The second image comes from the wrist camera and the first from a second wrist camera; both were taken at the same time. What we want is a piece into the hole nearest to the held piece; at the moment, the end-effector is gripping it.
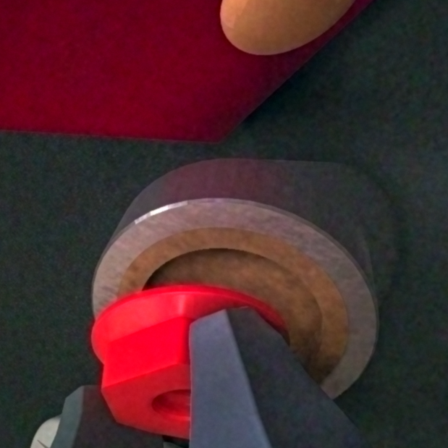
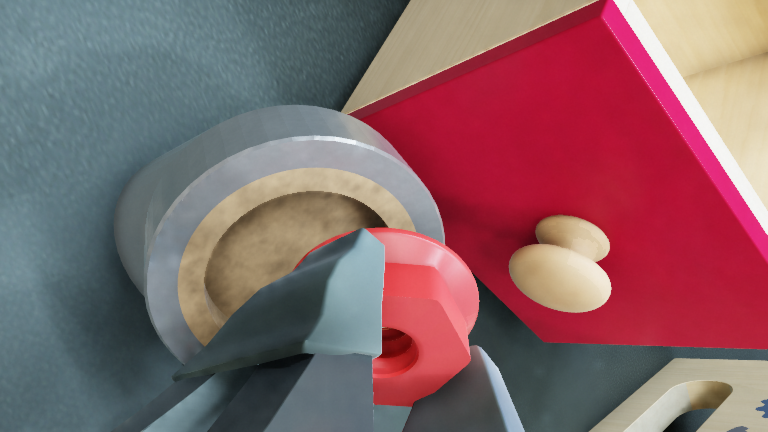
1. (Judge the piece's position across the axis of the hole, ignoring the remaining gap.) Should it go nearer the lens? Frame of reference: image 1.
No

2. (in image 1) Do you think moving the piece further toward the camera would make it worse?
Yes

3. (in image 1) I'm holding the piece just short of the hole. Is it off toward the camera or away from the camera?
It's off toward the camera.

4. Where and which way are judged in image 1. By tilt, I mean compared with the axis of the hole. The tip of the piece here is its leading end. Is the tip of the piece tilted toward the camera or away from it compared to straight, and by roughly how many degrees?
Toward the camera, 15°

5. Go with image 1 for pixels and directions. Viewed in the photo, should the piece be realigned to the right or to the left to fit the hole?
Right

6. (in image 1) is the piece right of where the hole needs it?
no

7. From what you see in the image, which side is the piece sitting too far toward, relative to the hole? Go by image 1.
The left

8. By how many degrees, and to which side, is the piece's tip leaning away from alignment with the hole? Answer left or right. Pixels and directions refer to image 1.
12 degrees, left

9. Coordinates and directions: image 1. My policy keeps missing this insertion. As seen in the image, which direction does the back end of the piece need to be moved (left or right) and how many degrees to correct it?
Left, 12 degrees
